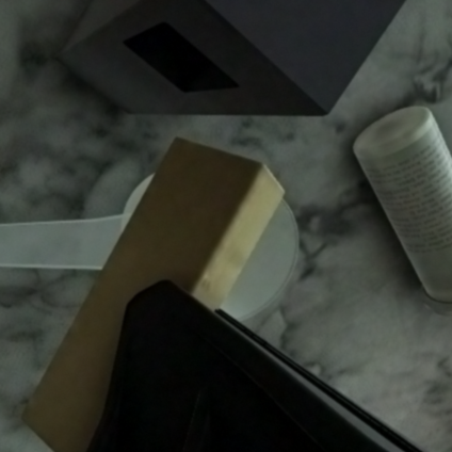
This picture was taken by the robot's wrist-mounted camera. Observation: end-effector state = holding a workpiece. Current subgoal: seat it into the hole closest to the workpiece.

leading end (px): [230, 162]
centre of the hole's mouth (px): [175, 62]
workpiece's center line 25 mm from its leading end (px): [175, 260]
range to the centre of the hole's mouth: 11.0 cm
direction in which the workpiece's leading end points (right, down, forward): [0.48, -0.87, -0.04]
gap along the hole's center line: 7 mm
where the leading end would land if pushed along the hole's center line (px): [248, 134]
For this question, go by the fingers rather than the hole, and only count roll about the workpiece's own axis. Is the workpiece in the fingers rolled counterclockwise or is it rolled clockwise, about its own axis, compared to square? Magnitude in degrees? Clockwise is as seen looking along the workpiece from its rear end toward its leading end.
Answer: 19° clockwise
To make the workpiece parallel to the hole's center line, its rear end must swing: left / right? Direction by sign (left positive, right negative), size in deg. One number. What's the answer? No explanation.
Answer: 4
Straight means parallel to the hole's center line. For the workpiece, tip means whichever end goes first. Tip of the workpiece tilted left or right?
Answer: Left
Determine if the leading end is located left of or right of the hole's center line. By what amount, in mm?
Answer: 21 mm right
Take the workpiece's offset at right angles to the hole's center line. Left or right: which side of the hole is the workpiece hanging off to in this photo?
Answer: right
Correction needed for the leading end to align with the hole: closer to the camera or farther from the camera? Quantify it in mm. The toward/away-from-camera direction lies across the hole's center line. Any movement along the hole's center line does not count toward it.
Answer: 15 mm closer
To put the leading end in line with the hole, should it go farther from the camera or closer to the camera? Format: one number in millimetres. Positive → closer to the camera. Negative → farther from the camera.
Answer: 15
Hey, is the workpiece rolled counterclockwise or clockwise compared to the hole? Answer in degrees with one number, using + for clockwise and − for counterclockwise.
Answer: 29
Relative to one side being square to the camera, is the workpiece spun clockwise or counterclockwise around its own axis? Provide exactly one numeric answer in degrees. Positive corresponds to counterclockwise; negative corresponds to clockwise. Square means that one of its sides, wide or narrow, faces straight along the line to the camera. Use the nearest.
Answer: 35
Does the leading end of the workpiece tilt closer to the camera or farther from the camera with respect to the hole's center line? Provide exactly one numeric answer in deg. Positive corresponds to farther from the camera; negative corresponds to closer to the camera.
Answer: 5
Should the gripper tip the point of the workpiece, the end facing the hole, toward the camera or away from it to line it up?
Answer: Toward the camera
